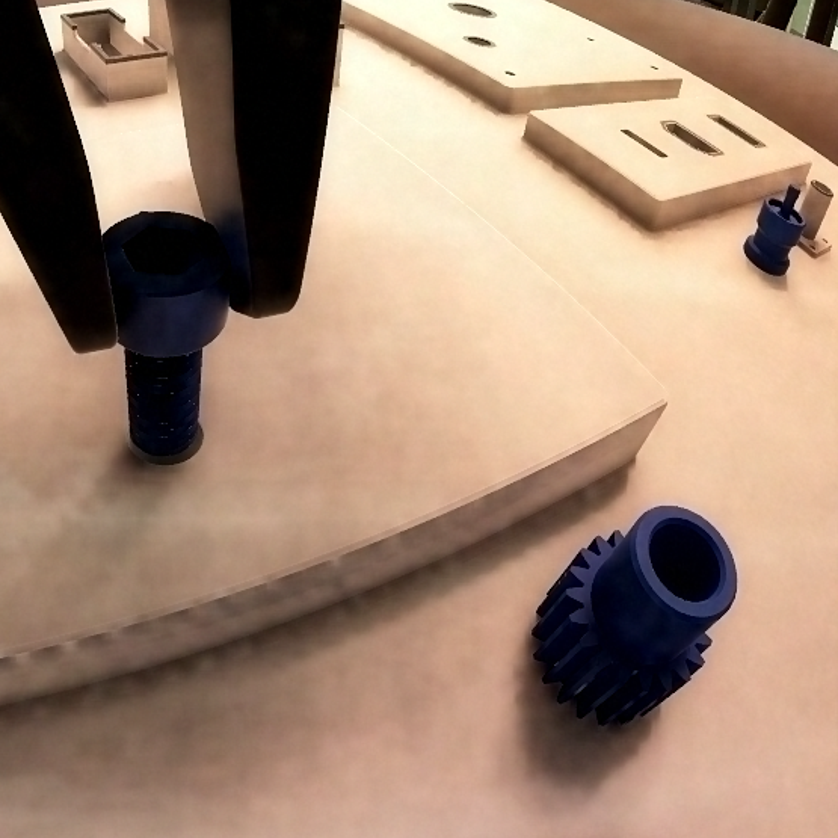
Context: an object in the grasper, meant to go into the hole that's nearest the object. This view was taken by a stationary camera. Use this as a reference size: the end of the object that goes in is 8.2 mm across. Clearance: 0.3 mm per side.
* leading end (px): [163, 431]
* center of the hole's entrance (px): [165, 435]
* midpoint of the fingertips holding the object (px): [190, 325]
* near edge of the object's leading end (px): [162, 459]
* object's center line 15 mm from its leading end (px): [165, 345]
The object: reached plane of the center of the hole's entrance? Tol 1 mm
yes
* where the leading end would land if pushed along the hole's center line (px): [163, 435]
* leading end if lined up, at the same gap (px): [165, 430]
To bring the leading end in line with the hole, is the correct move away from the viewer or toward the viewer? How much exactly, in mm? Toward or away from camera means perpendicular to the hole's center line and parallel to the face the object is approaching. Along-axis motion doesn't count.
away, 0.1 mm
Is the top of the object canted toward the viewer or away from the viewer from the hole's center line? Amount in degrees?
toward, 5°
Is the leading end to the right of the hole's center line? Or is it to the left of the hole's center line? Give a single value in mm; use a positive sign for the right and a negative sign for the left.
-0.2
